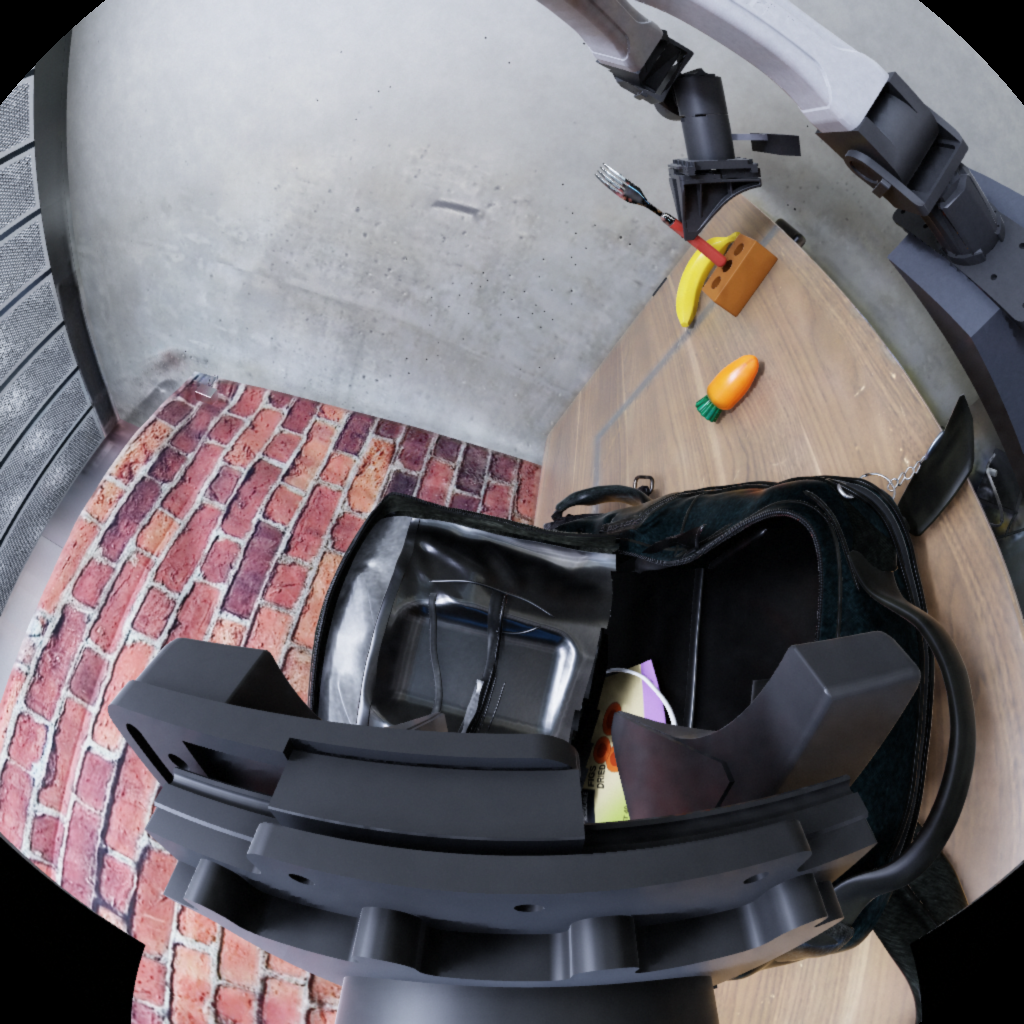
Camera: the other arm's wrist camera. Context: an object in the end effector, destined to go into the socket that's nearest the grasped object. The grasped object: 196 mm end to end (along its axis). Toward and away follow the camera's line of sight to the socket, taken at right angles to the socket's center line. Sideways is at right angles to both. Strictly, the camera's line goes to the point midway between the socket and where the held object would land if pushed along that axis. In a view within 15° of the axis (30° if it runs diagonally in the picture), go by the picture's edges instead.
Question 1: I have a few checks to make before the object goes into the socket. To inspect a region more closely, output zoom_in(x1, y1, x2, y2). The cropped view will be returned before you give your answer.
zoom_in(660, 210, 760, 310)
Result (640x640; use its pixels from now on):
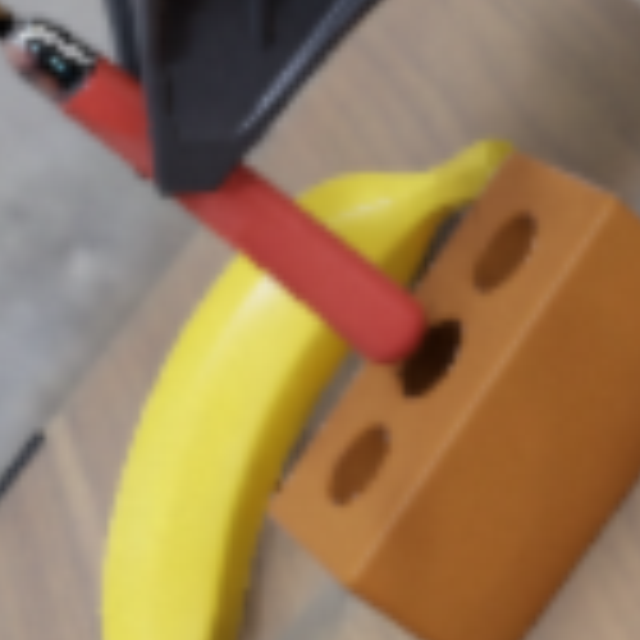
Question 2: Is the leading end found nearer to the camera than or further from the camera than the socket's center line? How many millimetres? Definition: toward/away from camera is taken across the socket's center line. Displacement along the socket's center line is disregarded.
Hard to tell from this view: somewhere between 7 mm nearer and 6 mm further. I'd look again from closer, or from another side.
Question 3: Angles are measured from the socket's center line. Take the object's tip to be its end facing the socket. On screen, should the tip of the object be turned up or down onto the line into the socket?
up
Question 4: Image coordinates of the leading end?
(412, 346)
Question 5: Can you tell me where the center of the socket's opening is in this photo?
(431, 358)
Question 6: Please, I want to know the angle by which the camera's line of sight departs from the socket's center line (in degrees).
65.7
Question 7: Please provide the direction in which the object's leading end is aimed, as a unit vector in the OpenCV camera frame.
[0.85, 0.45, 0.26]
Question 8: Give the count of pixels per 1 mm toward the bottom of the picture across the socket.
4.6
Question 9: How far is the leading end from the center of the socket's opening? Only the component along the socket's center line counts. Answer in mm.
5 mm
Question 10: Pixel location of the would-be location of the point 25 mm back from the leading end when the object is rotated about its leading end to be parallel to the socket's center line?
(317, 278)
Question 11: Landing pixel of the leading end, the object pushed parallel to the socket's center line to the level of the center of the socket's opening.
(429, 359)
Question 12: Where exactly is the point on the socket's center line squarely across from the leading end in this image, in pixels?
(414, 346)
